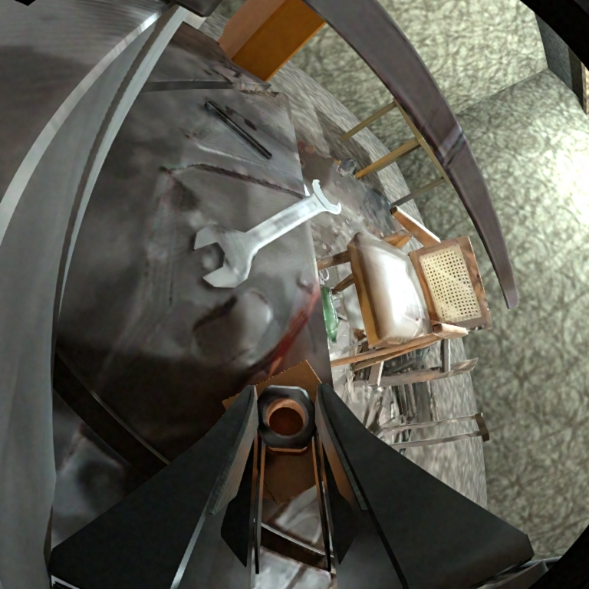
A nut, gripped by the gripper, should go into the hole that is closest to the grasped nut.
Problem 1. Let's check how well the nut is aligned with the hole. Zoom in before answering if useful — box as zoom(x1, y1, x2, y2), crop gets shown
zoom(210, 360, 350, 500)
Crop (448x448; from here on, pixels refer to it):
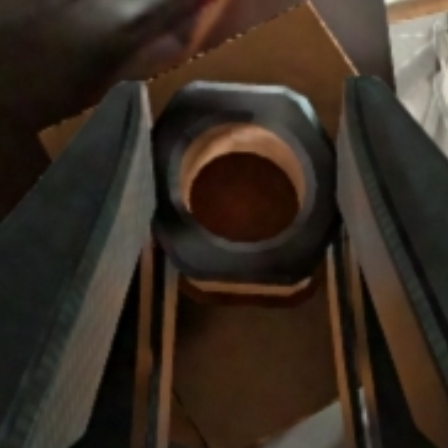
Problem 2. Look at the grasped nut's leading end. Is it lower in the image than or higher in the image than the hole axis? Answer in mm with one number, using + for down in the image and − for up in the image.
0
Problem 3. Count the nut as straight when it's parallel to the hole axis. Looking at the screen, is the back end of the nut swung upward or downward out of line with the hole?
downward
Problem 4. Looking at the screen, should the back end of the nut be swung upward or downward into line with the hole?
upward
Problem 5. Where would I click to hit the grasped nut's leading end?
(244, 205)
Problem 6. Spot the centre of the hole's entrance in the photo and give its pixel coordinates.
(245, 210)
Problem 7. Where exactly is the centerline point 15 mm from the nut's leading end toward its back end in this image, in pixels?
(242, 180)
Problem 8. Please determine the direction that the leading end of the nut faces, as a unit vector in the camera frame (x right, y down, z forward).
[-0.01, 0.58, 0.82]
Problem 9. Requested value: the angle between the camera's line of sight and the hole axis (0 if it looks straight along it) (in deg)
12°
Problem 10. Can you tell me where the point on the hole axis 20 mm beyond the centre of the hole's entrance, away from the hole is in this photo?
(242, 168)
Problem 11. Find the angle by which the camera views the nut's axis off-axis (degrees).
10°
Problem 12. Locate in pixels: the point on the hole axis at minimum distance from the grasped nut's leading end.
(245, 208)
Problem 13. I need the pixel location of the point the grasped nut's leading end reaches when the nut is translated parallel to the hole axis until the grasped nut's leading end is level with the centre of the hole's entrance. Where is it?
(244, 207)
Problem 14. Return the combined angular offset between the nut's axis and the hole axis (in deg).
3°
